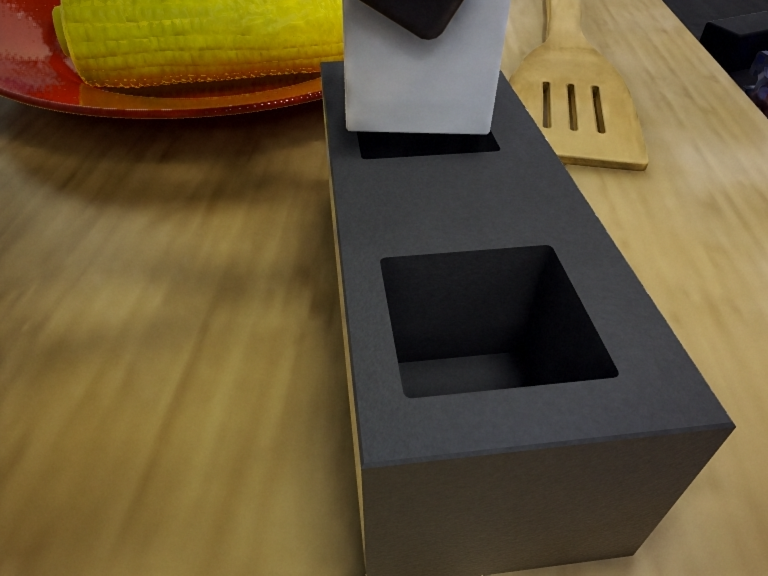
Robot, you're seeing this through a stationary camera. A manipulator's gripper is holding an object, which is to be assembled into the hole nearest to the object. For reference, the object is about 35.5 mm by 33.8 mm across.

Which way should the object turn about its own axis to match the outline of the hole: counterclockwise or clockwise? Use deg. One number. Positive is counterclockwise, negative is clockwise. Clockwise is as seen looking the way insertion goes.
8
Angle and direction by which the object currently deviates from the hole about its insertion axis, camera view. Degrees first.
8° clockwise
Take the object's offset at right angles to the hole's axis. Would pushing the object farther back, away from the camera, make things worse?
No
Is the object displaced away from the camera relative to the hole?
No
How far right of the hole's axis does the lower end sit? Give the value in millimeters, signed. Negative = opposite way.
-2
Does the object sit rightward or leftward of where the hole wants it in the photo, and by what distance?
Leftward, 2 mm
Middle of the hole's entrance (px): (421, 122)
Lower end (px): (416, 103)
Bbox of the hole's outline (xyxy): [350, 92, 501, 159]
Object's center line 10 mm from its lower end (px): (418, 66)
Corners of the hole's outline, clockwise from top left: (350, 98), (470, 92), (501, 151), (361, 159)
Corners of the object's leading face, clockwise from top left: (353, 75), (476, 78), (490, 136), (345, 132)
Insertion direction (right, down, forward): [0.00, 0.72, 0.69]
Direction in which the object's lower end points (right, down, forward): [-0.02, 0.72, 0.69]
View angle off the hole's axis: 63 deg
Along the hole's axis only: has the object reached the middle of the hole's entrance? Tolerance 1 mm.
No
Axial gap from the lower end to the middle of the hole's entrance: 6 mm
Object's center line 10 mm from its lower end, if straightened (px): (418, 66)
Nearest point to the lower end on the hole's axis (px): (422, 101)
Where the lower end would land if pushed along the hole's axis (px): (415, 124)
